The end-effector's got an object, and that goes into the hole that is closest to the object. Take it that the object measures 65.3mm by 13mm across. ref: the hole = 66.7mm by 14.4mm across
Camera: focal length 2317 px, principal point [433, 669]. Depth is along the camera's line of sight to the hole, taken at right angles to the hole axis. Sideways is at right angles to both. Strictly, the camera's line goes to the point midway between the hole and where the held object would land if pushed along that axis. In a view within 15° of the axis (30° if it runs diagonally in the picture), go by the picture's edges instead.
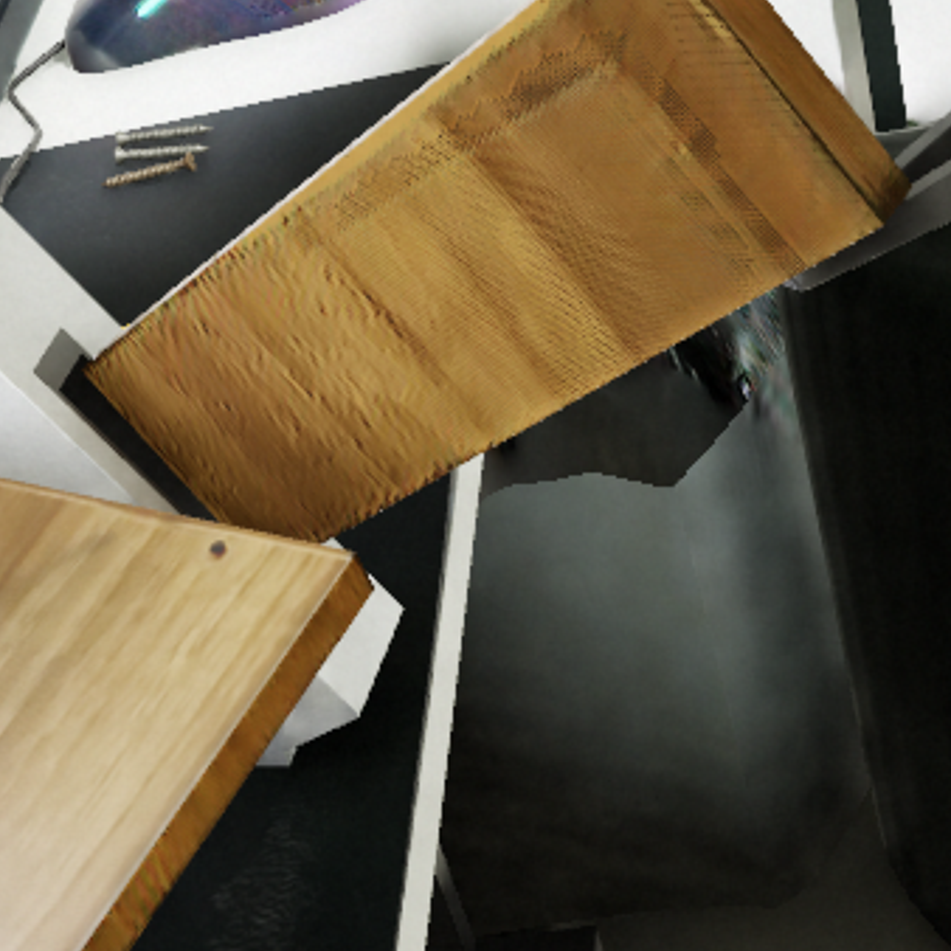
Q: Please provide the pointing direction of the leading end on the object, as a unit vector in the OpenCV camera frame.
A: [-0.56, 0.25, 0.79]
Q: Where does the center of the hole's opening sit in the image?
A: [170, 469]
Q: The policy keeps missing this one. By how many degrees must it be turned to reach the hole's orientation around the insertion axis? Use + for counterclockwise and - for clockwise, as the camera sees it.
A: 9°
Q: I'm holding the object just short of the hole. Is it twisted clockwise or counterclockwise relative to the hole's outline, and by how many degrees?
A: Clockwise, 9 degrees.
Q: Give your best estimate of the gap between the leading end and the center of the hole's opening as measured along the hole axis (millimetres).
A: 5.1 mm
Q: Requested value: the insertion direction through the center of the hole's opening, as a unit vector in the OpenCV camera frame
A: [-0.71, 0.33, 0.62]
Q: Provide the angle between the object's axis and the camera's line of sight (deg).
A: 35°
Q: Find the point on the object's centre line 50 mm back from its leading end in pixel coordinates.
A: [298, 384]
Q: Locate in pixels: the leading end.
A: [190, 457]
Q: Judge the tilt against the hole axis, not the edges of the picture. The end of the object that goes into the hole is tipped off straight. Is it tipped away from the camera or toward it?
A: away
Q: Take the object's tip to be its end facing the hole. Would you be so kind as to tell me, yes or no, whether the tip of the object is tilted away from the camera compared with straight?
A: Yes
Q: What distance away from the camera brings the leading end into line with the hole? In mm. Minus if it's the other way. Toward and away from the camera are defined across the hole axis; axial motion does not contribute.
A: -2.4
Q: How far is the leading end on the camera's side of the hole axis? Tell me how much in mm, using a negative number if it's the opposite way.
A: -2.4
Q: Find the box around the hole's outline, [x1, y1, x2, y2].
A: [58, 352, 275, 581]
